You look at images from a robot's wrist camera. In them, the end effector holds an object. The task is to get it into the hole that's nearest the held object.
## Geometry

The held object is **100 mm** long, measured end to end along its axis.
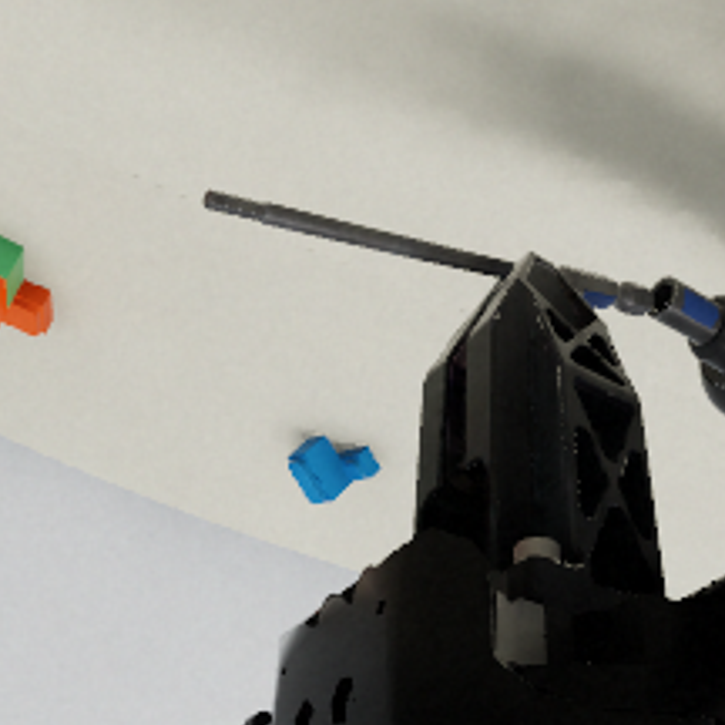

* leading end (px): (644, 301)
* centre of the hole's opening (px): (660, 296)
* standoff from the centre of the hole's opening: 3.3 mm

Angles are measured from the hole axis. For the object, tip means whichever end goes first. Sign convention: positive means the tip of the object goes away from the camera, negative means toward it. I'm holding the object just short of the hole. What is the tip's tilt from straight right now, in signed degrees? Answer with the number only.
17

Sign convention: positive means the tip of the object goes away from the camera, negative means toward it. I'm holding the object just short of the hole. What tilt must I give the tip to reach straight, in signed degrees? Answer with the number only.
-17
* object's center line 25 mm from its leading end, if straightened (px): (554, 250)
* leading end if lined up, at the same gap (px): (649, 290)

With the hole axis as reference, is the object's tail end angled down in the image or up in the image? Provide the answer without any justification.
down

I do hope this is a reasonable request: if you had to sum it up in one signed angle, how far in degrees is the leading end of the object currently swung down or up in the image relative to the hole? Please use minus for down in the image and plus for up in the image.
+11°
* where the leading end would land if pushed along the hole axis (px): (655, 307)
